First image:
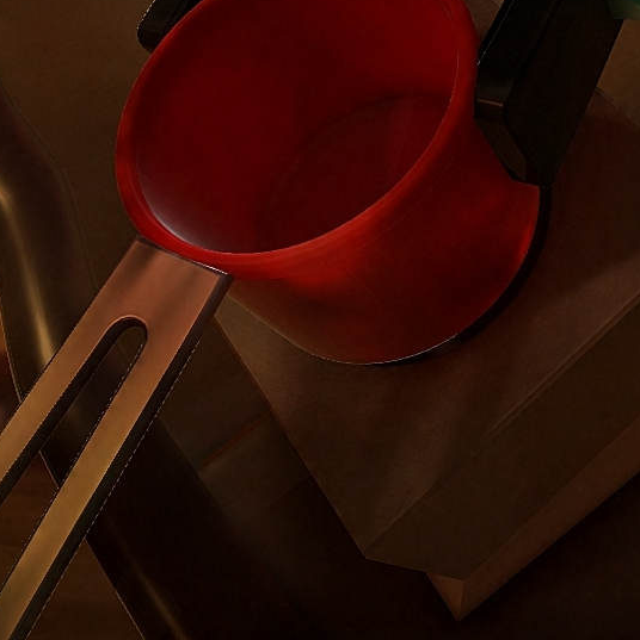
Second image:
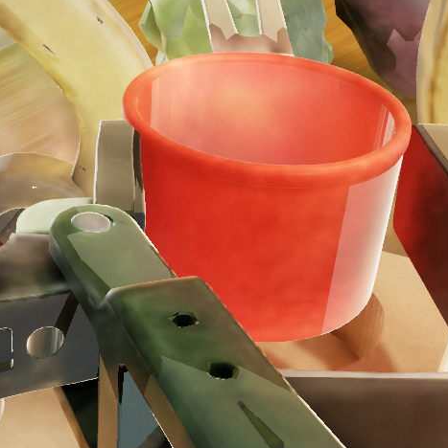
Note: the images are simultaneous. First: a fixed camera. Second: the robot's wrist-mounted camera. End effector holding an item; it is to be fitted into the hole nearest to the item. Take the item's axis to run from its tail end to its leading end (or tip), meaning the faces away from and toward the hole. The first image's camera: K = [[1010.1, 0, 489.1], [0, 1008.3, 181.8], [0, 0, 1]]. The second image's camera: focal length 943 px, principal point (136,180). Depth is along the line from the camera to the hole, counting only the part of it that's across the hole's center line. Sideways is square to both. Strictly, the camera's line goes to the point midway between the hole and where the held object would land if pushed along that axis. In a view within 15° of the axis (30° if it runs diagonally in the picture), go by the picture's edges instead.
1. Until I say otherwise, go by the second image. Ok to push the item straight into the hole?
No. Tilt the item's tail end 5.6° away from the viewer, pivoting on its leading end. Move the item 2.4 mm to the right and 2.2 mm toward the viewer. Then guide it straight in.
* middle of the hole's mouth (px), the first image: (404,215)
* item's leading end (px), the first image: (391,218)
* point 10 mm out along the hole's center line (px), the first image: (377,190)
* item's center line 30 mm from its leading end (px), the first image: (305,113)
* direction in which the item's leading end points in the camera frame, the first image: [0.30, 0.50, 0.81]
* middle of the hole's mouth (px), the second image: (254,300)
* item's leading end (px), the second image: (246,266)
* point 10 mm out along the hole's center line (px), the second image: (259,256)
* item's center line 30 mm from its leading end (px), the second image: (262,130)
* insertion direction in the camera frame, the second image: [-0.05, 0.92, 0.40]
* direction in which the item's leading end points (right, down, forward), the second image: [-0.04, 0.87, 0.48]
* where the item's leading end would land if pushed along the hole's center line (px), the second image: (243,293)
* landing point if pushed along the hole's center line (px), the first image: (407,232)
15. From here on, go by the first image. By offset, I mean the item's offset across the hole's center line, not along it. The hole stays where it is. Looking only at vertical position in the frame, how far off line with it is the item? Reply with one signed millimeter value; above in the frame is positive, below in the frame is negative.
-1.7 mm
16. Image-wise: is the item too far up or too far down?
Too far down
